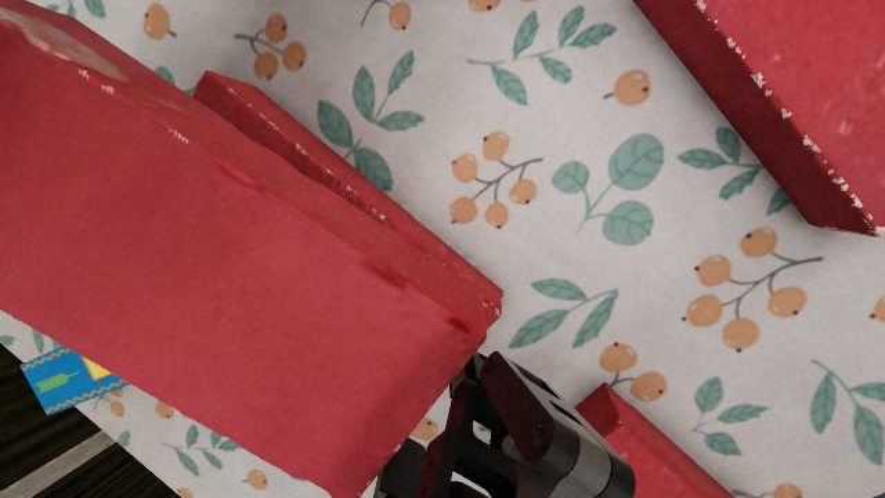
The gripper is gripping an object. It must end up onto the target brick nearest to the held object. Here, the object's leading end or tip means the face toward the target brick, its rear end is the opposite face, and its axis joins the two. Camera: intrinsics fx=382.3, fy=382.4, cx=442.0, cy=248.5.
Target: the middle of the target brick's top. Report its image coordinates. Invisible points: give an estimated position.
(302,258)
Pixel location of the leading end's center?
(240,252)
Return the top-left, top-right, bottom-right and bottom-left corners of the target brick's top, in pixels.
(204,65), (503,314), (391,435), (130,210)
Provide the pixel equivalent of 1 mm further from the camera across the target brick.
1.4
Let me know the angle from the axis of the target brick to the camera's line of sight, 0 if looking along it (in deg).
34
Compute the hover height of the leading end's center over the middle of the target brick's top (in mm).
43.9
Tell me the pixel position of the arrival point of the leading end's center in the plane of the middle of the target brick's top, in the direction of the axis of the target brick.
(288,239)
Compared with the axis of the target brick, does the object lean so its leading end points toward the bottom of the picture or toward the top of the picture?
up
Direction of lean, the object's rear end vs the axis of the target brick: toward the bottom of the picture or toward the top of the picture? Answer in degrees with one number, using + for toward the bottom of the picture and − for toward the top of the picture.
+7
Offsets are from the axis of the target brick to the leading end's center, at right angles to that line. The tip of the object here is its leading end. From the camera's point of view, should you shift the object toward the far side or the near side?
The near side
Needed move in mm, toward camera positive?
4.5 mm
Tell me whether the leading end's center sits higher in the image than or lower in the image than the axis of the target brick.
higher
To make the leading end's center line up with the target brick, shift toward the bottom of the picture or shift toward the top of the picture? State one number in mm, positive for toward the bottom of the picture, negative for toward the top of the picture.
+13.8
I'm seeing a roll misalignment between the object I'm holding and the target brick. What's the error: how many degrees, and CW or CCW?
3° CCW
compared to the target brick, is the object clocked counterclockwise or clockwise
counterclockwise
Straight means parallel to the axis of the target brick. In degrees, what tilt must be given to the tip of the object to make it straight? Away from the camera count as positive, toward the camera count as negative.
-6°
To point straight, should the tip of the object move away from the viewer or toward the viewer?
toward
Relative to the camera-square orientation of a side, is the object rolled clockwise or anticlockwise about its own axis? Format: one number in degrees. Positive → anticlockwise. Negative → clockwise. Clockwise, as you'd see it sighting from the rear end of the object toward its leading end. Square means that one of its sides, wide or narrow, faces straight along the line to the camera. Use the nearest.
+30
